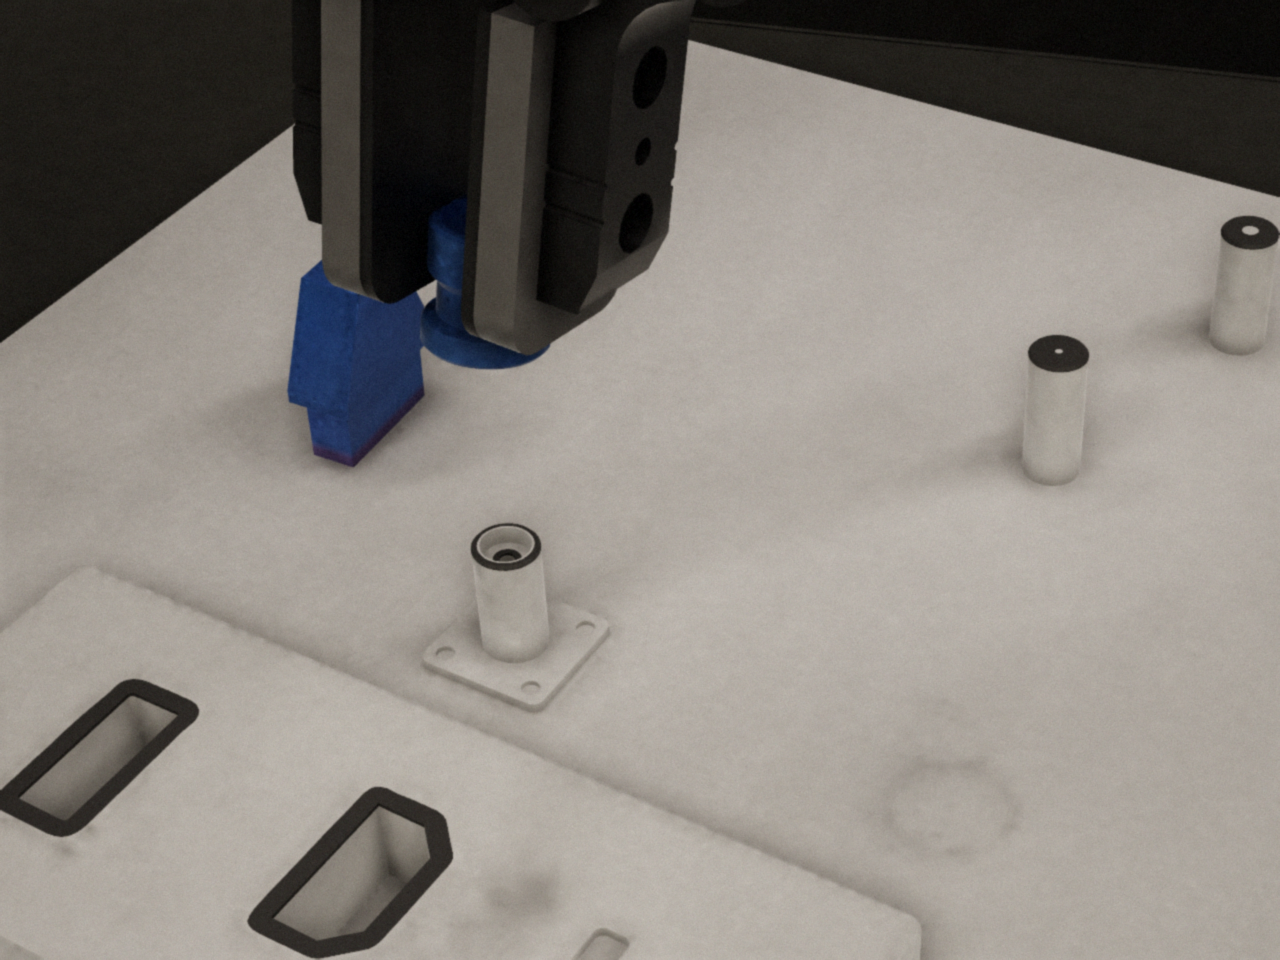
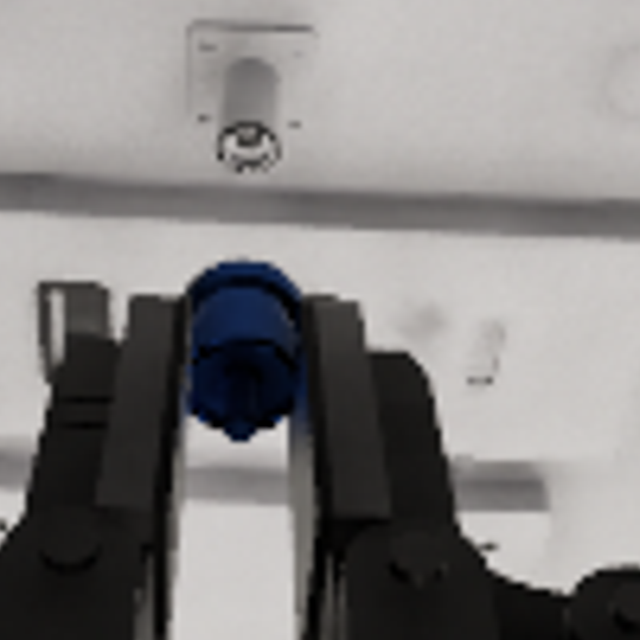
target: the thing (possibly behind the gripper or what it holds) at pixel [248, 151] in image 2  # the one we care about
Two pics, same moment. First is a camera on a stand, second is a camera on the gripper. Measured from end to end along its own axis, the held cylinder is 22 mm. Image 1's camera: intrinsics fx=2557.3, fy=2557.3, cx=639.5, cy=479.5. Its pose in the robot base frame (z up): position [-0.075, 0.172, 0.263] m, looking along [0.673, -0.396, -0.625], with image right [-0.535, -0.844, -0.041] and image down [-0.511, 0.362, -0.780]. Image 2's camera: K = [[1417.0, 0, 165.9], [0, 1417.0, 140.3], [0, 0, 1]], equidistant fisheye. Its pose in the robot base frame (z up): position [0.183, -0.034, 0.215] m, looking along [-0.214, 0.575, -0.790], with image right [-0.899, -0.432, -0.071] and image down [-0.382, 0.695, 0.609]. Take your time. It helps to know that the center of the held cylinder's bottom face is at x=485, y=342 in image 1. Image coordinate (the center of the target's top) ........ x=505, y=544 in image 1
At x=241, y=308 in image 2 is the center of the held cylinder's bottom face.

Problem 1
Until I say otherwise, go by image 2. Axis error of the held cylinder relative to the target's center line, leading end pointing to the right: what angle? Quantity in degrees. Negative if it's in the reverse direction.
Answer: -1
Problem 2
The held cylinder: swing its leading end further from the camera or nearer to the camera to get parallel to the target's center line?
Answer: nearer
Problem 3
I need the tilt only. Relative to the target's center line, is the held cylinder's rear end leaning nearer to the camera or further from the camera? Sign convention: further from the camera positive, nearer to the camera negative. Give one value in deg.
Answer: -10
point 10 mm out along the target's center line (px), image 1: x=498, y=478
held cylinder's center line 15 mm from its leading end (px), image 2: x=240, y=387
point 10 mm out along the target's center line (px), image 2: x=245, y=199
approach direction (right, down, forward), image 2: [0.07, -0.61, 0.79]
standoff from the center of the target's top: 29.5 mm
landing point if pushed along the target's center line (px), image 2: x=248, y=151
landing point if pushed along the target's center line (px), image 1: x=505, y=544
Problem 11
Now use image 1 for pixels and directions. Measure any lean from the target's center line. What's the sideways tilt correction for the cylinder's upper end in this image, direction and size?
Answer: Left, 7°
